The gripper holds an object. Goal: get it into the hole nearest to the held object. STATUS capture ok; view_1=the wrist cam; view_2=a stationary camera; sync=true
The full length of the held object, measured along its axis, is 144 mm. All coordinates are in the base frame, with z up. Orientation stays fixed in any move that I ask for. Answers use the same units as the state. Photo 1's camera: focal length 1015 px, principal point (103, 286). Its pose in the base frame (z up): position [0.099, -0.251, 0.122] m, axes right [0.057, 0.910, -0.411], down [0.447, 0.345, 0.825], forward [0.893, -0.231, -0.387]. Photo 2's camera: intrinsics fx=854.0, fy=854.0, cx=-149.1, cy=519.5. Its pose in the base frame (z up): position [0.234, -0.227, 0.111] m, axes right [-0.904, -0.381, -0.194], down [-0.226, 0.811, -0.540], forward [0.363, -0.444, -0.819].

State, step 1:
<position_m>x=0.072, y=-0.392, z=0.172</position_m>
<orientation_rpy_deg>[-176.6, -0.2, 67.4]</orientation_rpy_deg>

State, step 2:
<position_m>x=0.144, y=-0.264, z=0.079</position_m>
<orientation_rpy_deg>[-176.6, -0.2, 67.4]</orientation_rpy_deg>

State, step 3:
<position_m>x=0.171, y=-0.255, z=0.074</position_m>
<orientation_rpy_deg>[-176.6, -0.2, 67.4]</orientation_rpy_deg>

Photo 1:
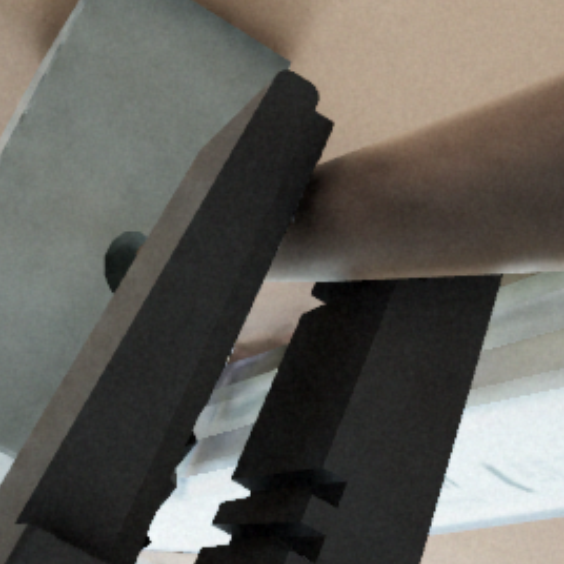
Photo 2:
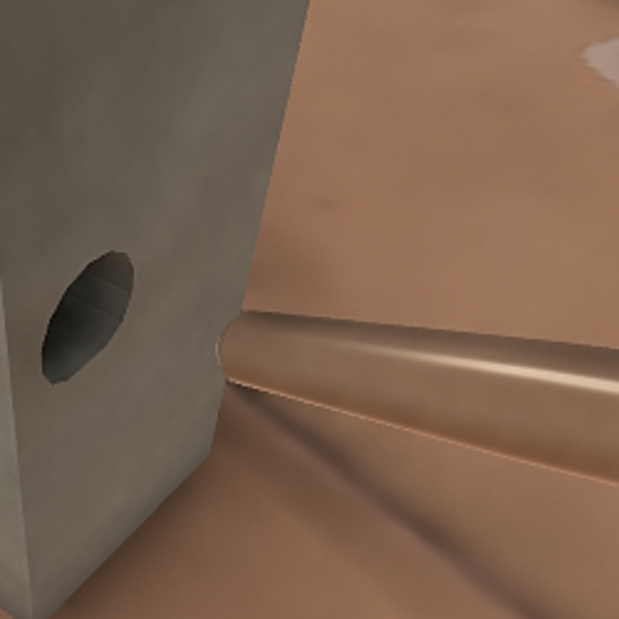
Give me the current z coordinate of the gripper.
0.074

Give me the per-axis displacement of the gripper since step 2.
x=0.027, y=0.009, z=-0.005

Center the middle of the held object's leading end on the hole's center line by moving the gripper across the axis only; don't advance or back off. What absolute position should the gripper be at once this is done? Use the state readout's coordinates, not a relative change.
x=0.172, y=-0.254, z=0.071

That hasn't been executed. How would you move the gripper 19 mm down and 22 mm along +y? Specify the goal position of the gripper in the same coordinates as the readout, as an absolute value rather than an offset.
x=0.171, y=-0.233, z=0.055
